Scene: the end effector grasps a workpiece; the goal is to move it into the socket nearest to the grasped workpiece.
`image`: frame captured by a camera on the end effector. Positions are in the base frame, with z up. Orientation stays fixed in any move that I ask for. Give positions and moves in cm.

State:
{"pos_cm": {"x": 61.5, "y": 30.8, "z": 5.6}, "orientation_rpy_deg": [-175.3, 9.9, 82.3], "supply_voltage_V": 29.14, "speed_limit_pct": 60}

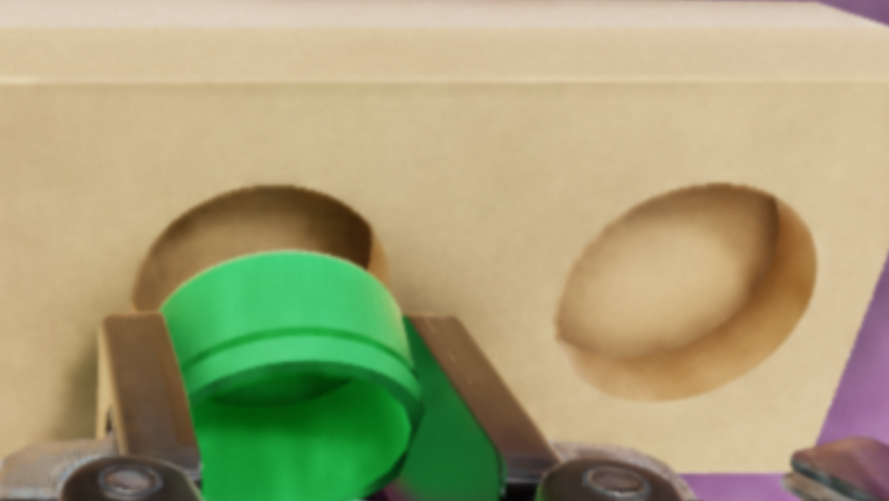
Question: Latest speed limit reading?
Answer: 60%
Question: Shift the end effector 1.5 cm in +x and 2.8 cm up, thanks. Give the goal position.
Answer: {"x": 63.0, "y": 30.8, "z": 8.4}
